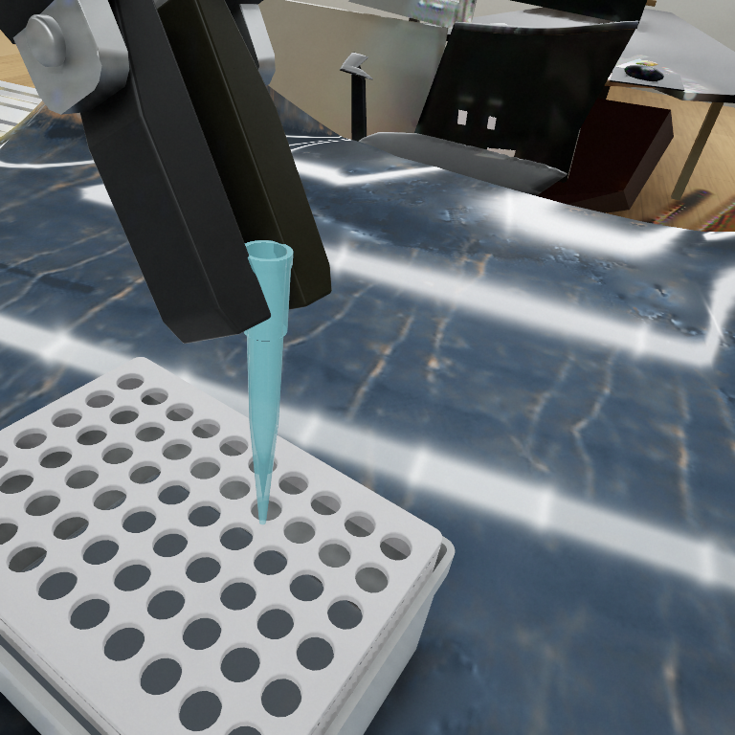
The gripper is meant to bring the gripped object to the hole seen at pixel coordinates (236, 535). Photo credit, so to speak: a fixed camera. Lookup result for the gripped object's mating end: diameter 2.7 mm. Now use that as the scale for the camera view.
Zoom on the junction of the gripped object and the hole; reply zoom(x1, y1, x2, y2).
zoom(190, 430, 360, 600)
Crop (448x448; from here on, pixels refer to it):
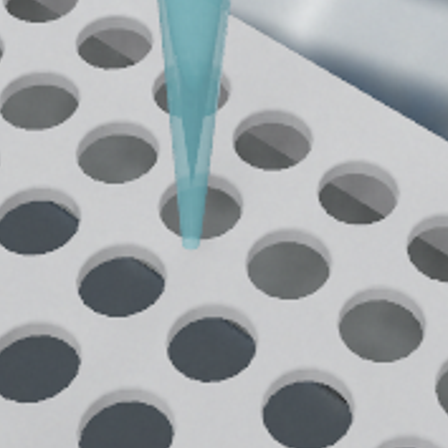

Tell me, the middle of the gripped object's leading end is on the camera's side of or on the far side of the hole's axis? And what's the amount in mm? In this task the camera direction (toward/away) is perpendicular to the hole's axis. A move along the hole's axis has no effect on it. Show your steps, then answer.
Leading end at x=191, y=243, hole at x=121, y=278
Gap along the axis ≈ 1.5 mm
Pushed straight in, it lands at x=190, y=253
Its miss has a component of 20.7 px away from the camera
Scale that way ≈ 9.13 px/mm
Offset = 20.7 / 9.13 = 2.3 mm
=> far side, 2.3 mm

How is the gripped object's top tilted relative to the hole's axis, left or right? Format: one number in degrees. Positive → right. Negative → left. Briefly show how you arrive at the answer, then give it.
Leading end at x=191, y=243
20 mm back along its center line: x=194, y=79
If it were straight, that would be at x=192, y=91
The difference has a component of 1.9 px right
At about 12.23 px/mm, that's 1.9 / 12.23 = 0.2 mm
Its top leans asin(0.2 / 20) = 1° that way, so its leading end points left
=> 1

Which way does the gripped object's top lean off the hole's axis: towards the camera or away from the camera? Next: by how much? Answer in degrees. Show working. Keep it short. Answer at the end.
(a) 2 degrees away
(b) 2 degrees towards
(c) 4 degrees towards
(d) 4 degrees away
If it were straight, the gripped object would be seen about 38° from end-on
It's seen about 42° from end-on
Its top leans 42 - 38 = 4° away from the camera, so its leading end points towards the camera
=> d

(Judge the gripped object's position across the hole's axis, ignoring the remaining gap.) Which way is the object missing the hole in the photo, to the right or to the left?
It's missing it to the right.

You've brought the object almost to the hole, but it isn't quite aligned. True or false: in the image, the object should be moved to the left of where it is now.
True

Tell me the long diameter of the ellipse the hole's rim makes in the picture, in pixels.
89 px

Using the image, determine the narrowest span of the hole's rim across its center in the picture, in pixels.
71 px

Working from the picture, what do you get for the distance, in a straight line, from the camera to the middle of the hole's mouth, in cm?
14.8 cm

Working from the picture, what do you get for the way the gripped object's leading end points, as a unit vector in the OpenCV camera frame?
[-0.11, 0.83, 0.55]

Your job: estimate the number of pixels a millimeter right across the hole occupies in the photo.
11.5

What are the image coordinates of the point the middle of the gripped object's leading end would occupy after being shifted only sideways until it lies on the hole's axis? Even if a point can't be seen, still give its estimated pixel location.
x=121, y=268
